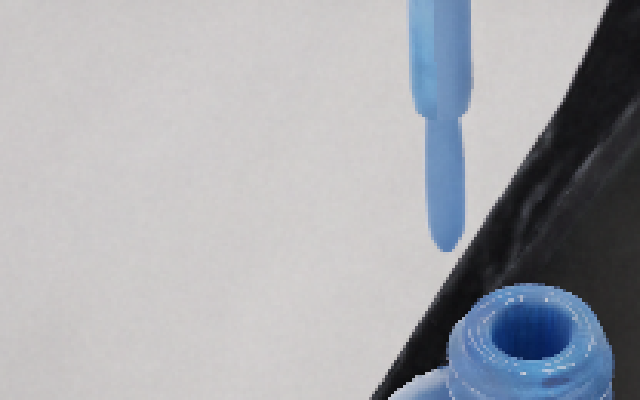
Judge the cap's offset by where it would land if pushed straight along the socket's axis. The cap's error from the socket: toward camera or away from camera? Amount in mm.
Away from camera, 7.2 mm.
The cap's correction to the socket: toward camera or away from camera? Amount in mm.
Toward camera, 7.2 mm.
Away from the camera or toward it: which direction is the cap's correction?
Toward the camera.
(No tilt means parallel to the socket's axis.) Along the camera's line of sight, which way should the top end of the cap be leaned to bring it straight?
Toward the camera
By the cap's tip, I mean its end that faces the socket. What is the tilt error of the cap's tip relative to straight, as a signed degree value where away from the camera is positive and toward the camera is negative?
-5°
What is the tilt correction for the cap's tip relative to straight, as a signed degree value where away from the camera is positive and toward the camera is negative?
+5°
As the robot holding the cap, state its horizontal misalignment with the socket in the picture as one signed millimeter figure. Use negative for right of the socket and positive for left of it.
+6.6 mm
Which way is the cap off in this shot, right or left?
It's off to the left.
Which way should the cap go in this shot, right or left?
It should go right.
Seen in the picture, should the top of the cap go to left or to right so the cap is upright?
right
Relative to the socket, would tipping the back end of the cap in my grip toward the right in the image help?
Yes
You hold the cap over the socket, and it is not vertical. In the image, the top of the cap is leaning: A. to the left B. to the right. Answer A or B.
A
